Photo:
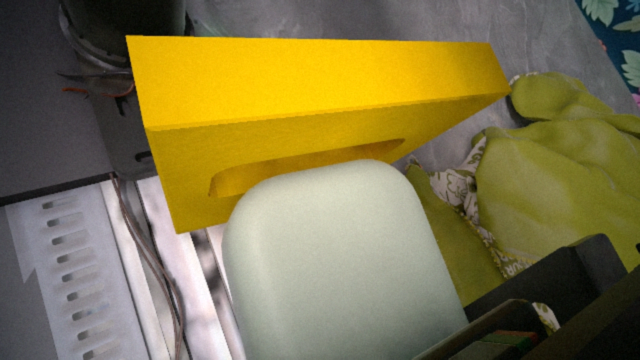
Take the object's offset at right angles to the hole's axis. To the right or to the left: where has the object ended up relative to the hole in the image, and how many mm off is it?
To the left, 1.9 mm
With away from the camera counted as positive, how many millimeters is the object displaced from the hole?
4.3 mm
